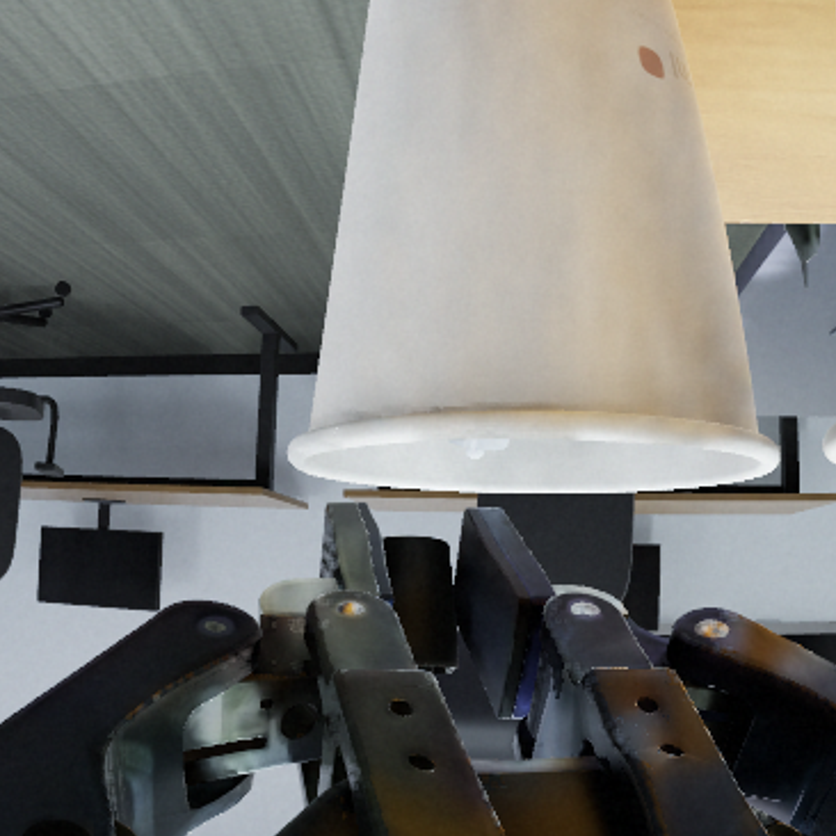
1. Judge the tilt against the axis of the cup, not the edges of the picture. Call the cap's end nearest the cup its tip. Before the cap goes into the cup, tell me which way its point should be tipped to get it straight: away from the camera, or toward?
Toward

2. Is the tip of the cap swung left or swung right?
It's swung left.

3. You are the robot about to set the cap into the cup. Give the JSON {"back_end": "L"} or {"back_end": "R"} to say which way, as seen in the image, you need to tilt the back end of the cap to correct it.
{"back_end": "L"}

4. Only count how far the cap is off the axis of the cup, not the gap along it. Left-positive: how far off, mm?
22.8 mm

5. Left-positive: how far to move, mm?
-22.8 mm
